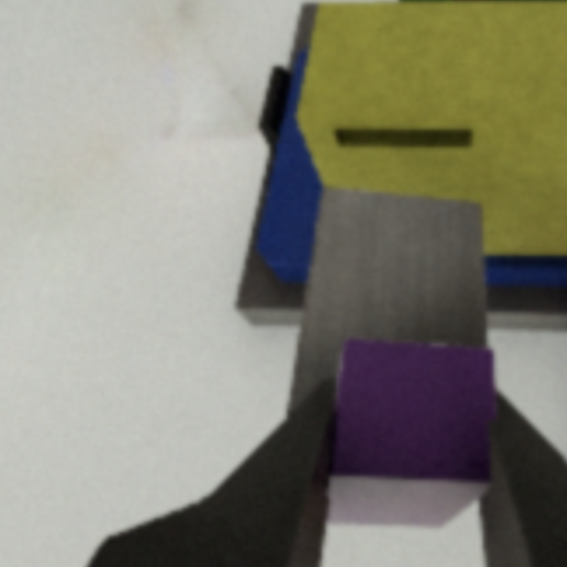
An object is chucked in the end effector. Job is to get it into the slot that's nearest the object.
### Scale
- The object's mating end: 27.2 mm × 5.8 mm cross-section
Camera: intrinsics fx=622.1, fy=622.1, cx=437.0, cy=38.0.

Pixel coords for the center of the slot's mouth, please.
(403, 138)

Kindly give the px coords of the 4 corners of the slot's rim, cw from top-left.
(333, 128), (472, 129), (471, 147), (338, 146)

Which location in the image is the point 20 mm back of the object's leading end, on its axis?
(394, 320)

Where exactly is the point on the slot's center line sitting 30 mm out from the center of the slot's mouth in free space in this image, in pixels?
(392, 284)

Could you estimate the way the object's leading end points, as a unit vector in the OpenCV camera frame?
[0.01, -0.71, 0.70]

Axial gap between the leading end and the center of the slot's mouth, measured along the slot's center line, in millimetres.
20.3 mm

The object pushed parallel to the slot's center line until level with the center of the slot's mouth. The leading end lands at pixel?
(408, 102)

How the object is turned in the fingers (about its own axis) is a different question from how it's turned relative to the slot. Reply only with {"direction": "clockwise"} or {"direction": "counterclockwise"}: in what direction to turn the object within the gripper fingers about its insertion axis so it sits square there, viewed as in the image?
{"direction": "counterclockwise"}

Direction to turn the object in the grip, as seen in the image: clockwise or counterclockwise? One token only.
counterclockwise

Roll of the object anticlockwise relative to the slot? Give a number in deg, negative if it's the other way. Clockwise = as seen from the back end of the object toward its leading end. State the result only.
-12

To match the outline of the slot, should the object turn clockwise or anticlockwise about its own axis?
anticlockwise

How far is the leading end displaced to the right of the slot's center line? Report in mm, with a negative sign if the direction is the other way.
0.4

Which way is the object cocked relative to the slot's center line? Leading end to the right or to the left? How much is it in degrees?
1° left

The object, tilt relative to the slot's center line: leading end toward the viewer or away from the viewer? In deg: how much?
6° away

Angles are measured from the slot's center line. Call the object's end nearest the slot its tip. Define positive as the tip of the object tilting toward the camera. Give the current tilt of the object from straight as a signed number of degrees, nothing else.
-6

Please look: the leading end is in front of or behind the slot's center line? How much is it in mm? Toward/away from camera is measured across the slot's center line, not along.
13.9 mm in front

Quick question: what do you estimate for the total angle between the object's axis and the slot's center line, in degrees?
6
